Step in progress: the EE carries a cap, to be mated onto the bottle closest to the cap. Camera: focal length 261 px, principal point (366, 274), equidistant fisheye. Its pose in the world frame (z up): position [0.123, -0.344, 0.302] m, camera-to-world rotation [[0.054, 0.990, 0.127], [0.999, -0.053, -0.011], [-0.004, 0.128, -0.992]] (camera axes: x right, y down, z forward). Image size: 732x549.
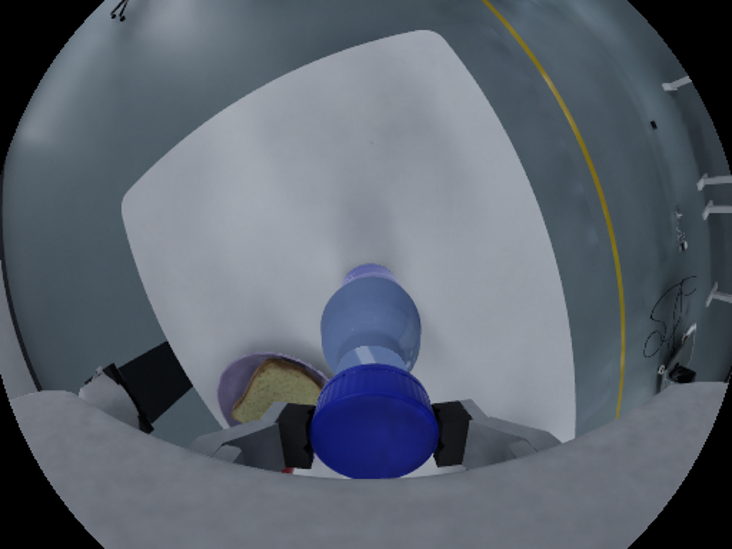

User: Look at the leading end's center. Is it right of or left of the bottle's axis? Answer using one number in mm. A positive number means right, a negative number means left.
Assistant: -0.1
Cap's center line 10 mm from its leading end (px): (373, 428)
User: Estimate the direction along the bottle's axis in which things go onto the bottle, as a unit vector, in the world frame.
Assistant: [0.00, 0.00, -1.00]
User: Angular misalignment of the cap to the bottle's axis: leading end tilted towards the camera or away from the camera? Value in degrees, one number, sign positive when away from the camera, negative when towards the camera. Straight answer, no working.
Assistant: +2.1
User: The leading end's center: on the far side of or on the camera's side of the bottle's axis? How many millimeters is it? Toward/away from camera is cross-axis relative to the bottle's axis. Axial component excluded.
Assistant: 3.8 mm to the camera's side
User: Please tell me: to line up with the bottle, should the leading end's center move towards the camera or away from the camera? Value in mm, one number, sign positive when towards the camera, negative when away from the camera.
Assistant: -3.8
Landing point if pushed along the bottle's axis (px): (372, 370)
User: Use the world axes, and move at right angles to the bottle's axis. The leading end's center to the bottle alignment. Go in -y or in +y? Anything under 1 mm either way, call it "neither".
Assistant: neither
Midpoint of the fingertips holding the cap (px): (373, 421)
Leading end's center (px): (373, 412)
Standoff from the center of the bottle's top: 32.3 mm
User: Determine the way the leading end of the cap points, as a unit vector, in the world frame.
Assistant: [0.04, 0.01, -1.00]
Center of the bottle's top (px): (372, 377)
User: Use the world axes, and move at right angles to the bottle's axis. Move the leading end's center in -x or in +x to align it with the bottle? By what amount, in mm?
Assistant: 3.8 mm +x
